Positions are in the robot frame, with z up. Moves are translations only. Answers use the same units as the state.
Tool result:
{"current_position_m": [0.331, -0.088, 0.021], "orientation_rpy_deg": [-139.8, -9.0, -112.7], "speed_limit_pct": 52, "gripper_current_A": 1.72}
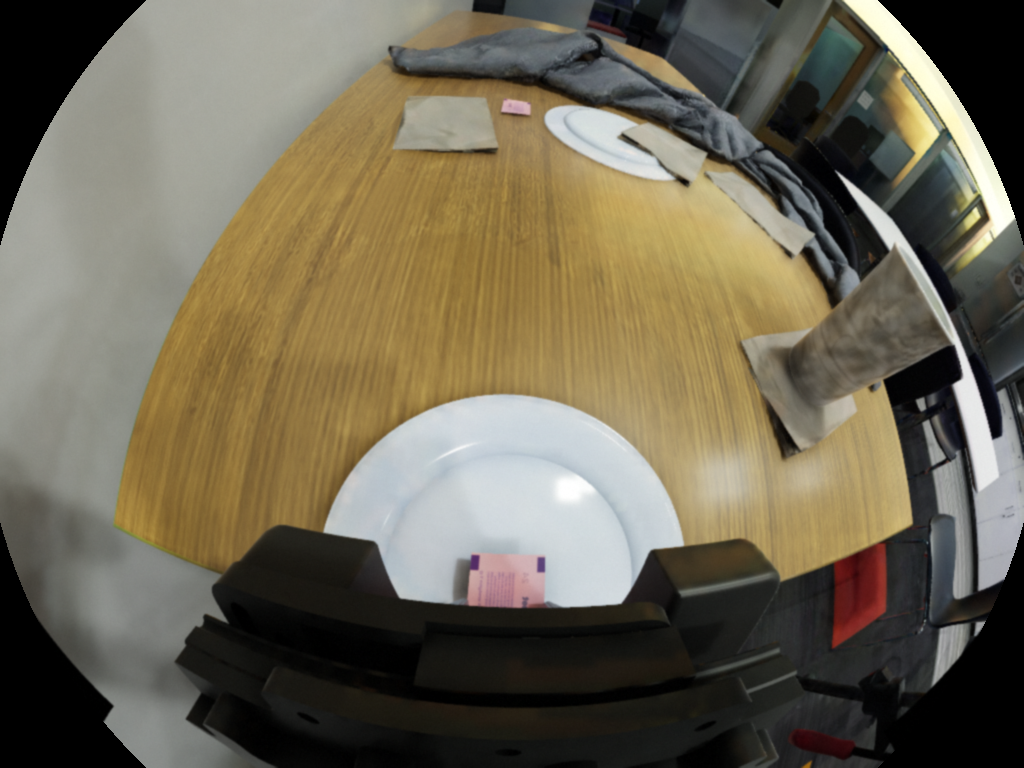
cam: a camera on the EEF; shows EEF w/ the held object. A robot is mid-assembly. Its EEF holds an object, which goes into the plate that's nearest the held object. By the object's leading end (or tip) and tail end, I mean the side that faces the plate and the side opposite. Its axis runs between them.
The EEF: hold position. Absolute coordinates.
[0.331, -0.088, 0.021]
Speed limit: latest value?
52%
